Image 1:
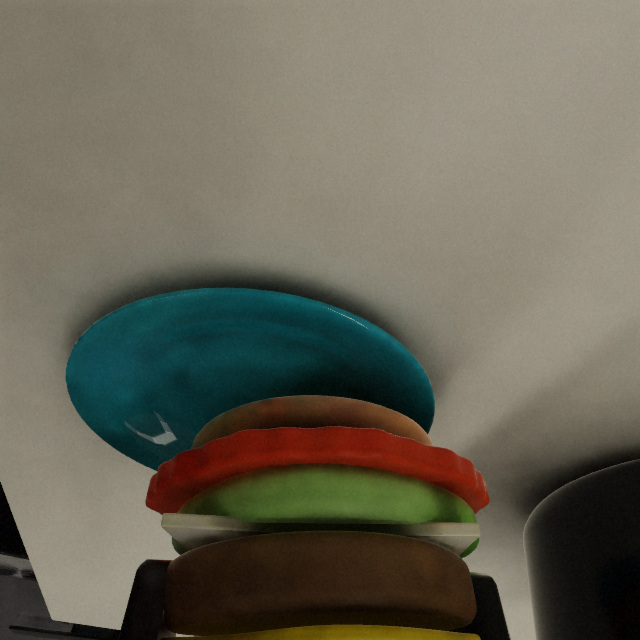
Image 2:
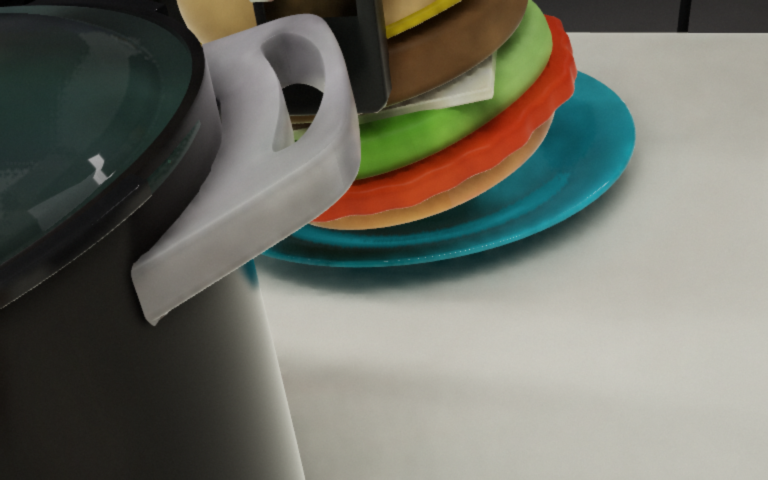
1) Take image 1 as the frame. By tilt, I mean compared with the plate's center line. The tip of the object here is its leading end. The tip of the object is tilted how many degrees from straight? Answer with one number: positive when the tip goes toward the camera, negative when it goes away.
+5.7°

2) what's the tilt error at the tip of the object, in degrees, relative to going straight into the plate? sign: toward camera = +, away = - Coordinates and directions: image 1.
+5.7°

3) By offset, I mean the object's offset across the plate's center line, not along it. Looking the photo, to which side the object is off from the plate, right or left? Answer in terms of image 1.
Right

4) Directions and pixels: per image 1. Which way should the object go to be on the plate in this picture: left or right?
left

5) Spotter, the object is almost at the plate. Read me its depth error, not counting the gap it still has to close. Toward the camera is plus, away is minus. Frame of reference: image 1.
+4.3 mm

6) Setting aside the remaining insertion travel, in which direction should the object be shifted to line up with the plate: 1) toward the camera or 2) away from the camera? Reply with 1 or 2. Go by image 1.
2

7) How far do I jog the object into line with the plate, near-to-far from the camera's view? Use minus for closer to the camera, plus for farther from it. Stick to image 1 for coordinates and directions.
+4.3 mm

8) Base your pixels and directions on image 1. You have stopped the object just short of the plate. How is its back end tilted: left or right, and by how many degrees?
Right, 5.5°

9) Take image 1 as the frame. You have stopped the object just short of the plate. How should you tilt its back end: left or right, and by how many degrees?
Left, 5.5°
